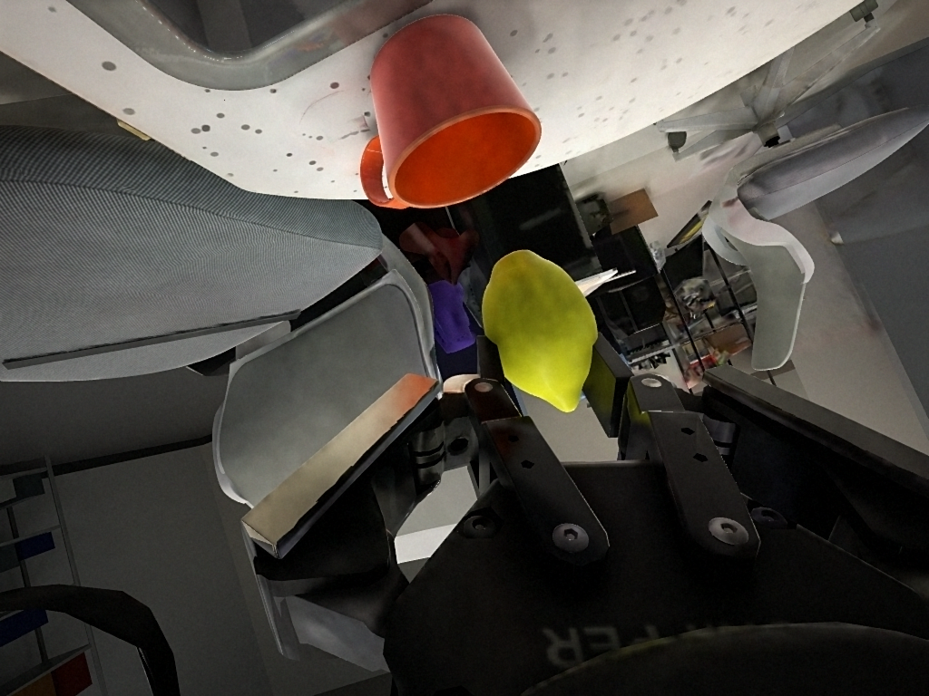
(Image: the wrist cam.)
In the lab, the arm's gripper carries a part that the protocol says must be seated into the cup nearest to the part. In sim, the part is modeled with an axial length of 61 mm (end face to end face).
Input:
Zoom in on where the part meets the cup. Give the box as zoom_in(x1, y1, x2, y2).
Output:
zoom_in(230, 10, 730, 510)
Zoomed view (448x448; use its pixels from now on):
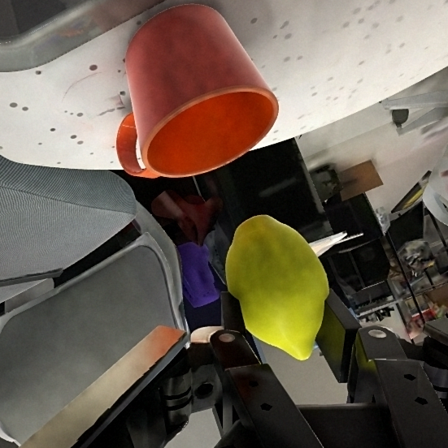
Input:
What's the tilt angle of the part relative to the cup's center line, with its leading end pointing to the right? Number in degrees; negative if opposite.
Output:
0.9
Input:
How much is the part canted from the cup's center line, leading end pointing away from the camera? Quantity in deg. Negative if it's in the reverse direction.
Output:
-4.0
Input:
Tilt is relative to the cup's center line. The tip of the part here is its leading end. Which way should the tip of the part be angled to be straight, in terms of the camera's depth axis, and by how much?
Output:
Away from the camera, 4.0°
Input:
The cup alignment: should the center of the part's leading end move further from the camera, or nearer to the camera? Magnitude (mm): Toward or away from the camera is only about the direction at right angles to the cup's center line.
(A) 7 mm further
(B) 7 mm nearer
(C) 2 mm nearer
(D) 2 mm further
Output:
B
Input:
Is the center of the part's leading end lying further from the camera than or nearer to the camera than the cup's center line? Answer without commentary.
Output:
Further
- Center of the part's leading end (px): (251, 218)
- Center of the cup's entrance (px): (211, 139)
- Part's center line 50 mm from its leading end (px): (294, 333)
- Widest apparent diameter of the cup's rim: 136 px
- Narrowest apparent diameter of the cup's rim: 65 px
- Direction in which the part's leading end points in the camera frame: [-0.34, -0.94, 0.04]
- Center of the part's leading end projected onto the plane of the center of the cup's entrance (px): (221, 143)
